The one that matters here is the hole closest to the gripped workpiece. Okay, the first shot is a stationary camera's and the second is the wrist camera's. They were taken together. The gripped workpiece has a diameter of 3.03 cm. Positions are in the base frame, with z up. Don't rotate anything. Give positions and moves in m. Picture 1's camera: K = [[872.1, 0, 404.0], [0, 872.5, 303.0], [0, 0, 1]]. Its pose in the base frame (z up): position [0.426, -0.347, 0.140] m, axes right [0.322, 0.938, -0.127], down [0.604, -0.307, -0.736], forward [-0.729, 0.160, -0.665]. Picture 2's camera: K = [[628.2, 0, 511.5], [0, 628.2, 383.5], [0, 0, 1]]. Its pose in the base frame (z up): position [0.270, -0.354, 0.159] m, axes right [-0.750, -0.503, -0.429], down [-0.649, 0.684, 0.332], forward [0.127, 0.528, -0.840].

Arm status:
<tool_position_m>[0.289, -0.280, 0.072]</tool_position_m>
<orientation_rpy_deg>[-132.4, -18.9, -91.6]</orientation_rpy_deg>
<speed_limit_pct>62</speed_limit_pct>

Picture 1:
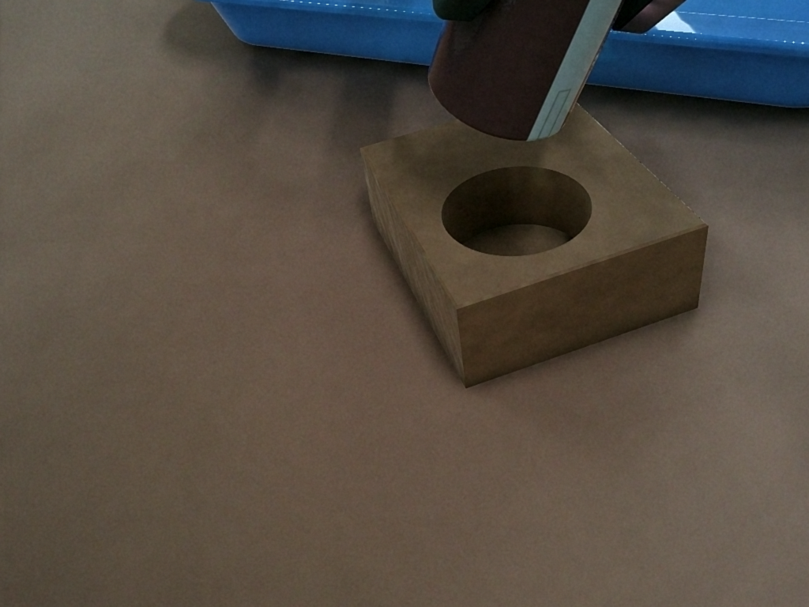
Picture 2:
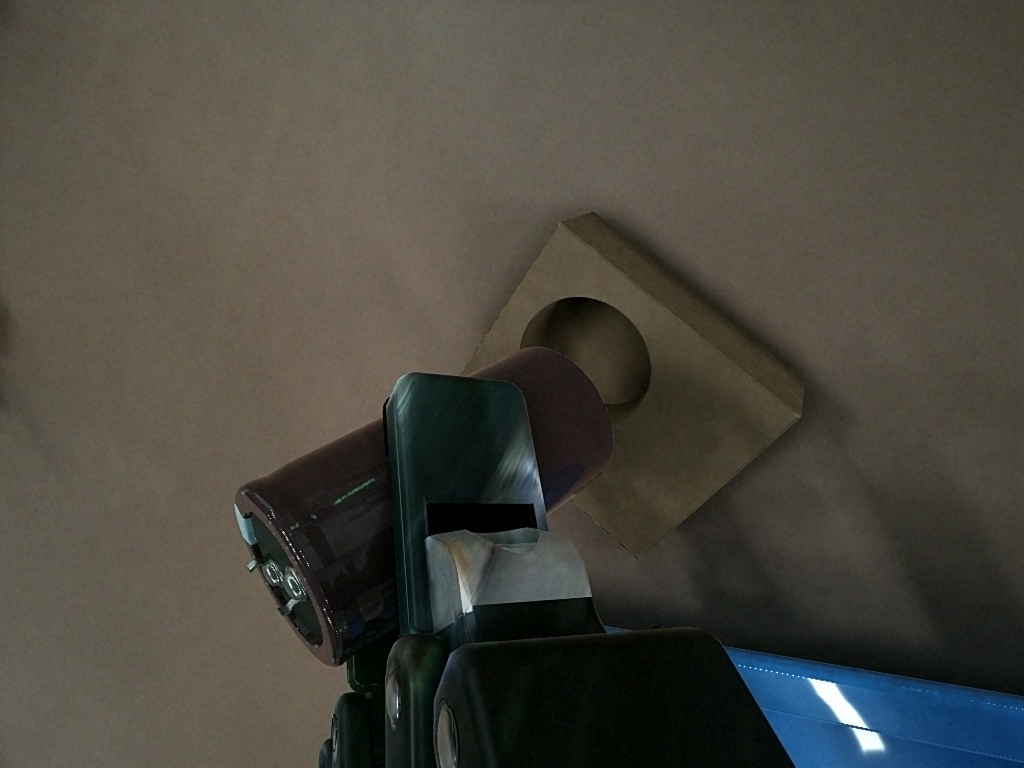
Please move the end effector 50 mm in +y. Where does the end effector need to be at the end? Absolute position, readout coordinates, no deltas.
[0.289, -0.230, 0.072]
